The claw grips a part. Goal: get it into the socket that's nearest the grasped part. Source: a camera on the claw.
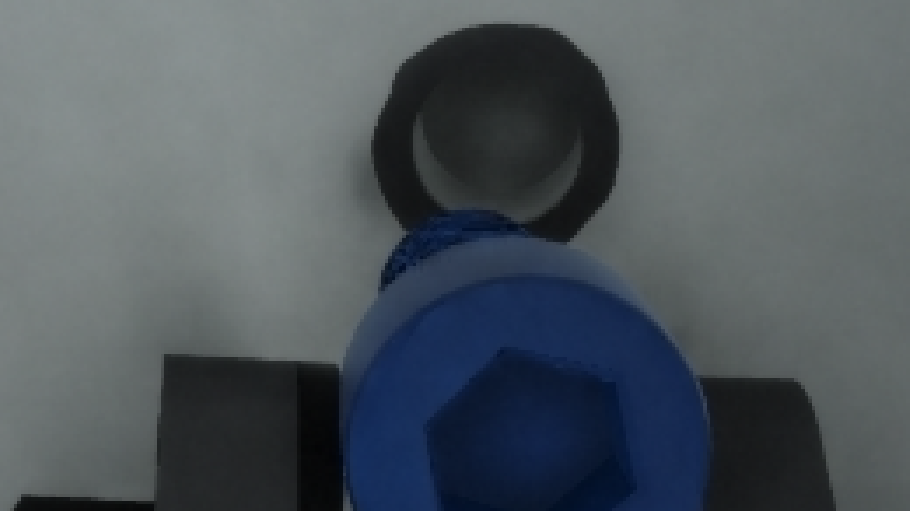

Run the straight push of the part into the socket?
No. Tilt the part's rear end 5 degrees left and 3 degrees down in the image, pivoting on its leading end. Move the part 0.9 mm right and 4.3 mm up in the image. Then guide it straight in.
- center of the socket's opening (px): (496, 145)
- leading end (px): (466, 294)
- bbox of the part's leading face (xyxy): [379, 207, 555, 379]
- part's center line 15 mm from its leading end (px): (490, 366)
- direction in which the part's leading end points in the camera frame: [0.05, -0.19, 0.98]
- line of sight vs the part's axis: 12 degrees
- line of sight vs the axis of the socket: 10 degrees

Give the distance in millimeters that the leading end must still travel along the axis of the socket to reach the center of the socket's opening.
Can't tell exactly from nearly end-on: probably 4 to 18 mm. A side view would help.
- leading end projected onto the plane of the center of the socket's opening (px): (476, 225)
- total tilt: 6 degrees
